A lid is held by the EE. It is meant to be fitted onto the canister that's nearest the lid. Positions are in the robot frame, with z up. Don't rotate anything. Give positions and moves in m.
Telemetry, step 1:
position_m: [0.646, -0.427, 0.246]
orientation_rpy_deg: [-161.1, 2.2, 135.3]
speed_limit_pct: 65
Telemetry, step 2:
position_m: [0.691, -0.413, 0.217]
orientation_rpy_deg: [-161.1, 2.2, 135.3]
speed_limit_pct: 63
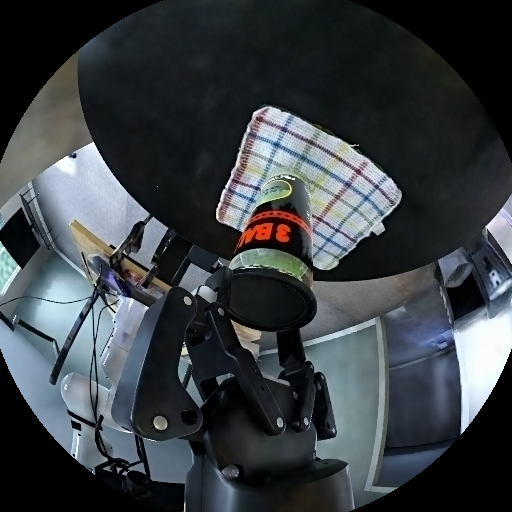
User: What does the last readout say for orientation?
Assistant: [-161.1, 2.2, 135.3]
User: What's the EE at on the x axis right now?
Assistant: 0.691 m
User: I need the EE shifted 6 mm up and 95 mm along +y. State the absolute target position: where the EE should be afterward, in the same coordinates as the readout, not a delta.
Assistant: [0.691, -0.318, 0.223]
